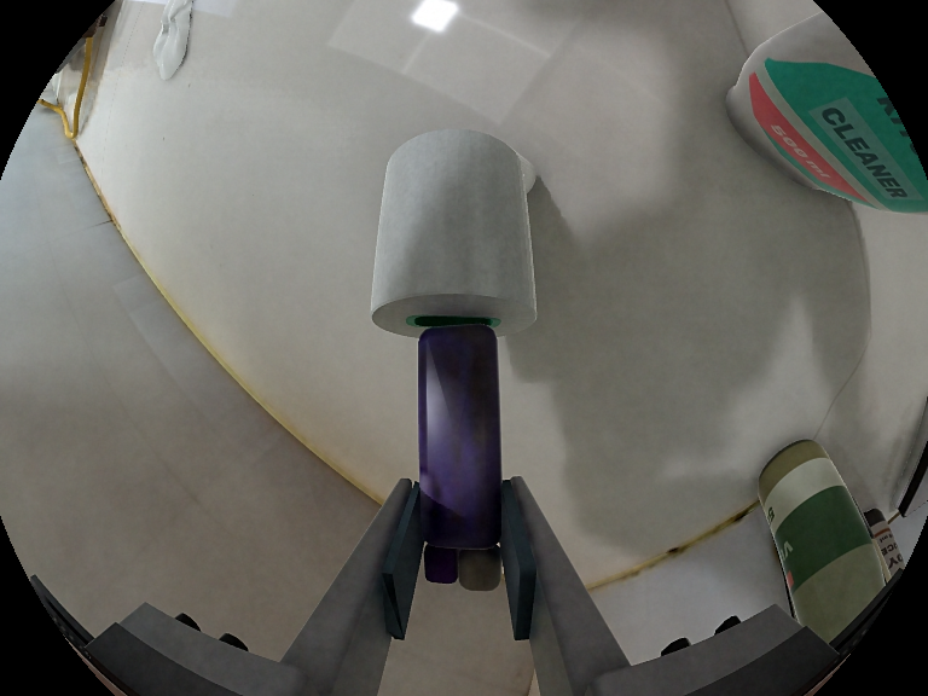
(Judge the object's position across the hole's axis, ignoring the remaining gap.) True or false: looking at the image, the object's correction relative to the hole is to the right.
False
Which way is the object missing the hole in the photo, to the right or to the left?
It's missing it to the right.
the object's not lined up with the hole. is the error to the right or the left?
to the right
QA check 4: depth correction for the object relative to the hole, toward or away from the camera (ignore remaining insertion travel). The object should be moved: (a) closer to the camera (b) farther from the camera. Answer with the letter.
b
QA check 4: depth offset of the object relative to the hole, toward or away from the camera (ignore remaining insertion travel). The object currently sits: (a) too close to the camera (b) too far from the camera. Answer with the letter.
a
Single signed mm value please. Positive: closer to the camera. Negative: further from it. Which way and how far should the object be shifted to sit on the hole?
-3.5
